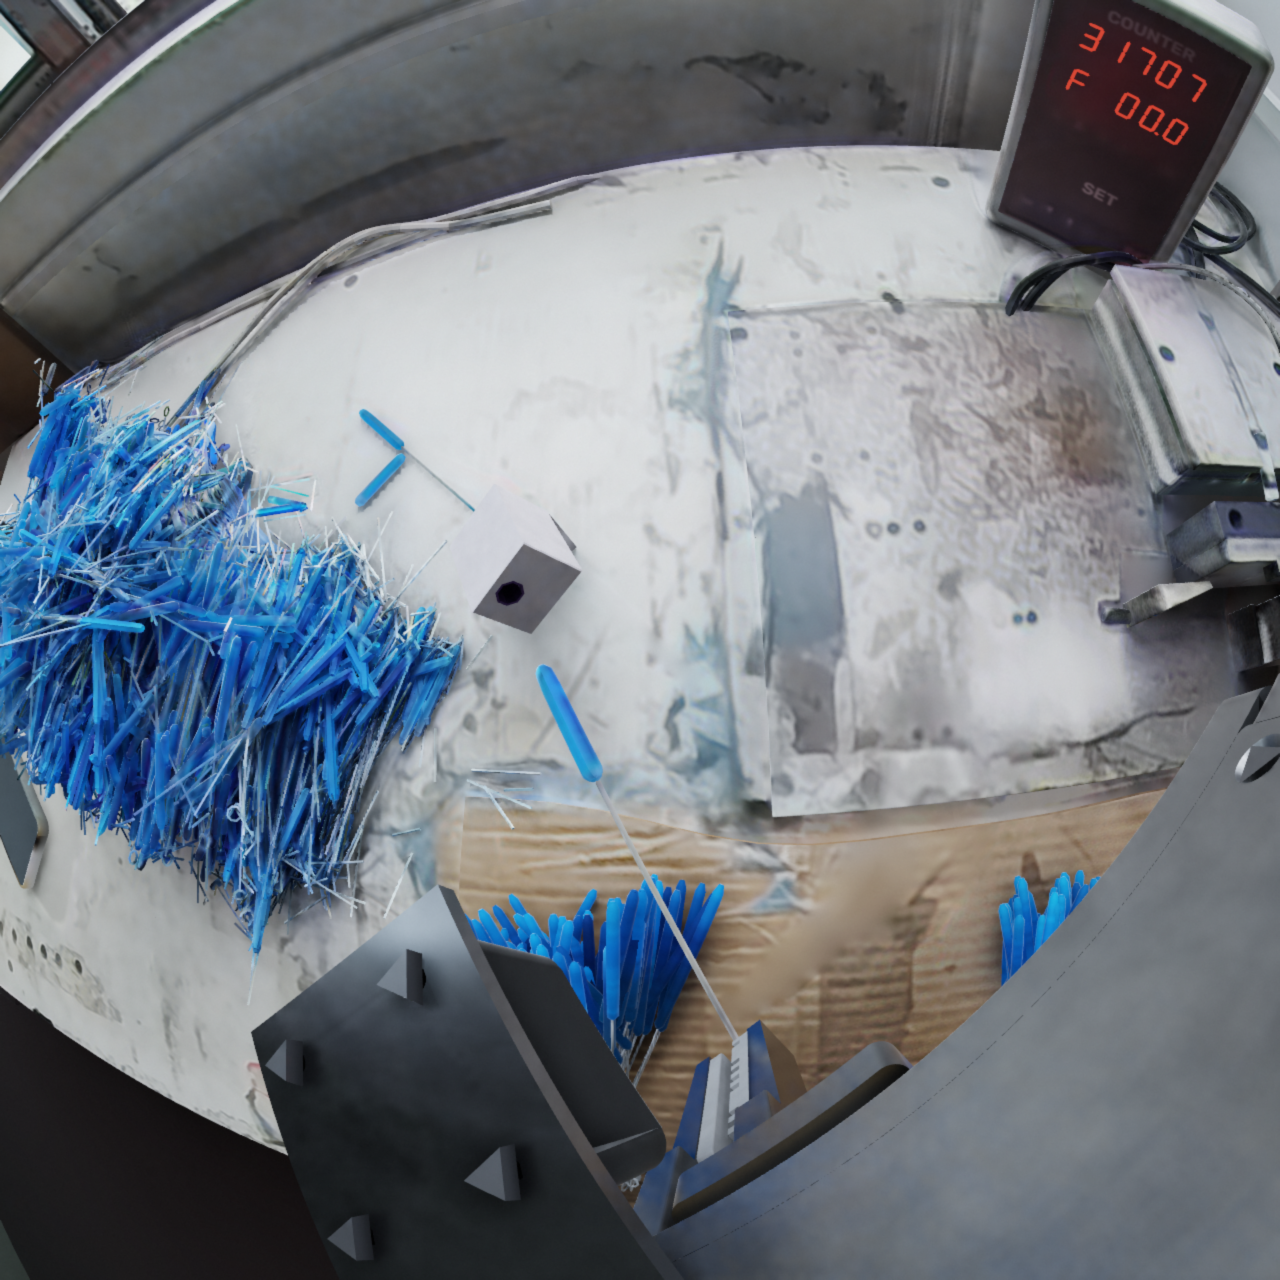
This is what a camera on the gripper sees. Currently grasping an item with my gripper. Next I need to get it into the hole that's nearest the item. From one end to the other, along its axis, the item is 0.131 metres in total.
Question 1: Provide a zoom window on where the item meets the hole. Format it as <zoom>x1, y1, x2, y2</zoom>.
<zoom>450, 540, 680, 770</zoom>
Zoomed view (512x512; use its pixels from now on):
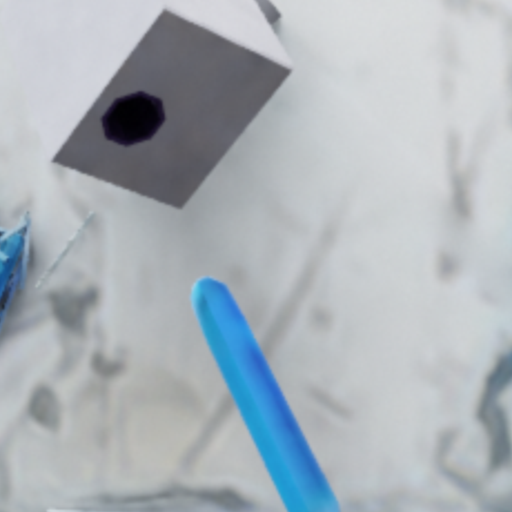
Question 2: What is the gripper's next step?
Shift the item 7 mm toward the viewer. Then push it straight in.
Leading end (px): (203, 284)
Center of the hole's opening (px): (133, 119)
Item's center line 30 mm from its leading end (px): (282, 445)
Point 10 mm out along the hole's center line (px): (151, 160)
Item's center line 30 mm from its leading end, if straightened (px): (277, 446)
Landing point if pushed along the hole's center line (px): (145, 152)
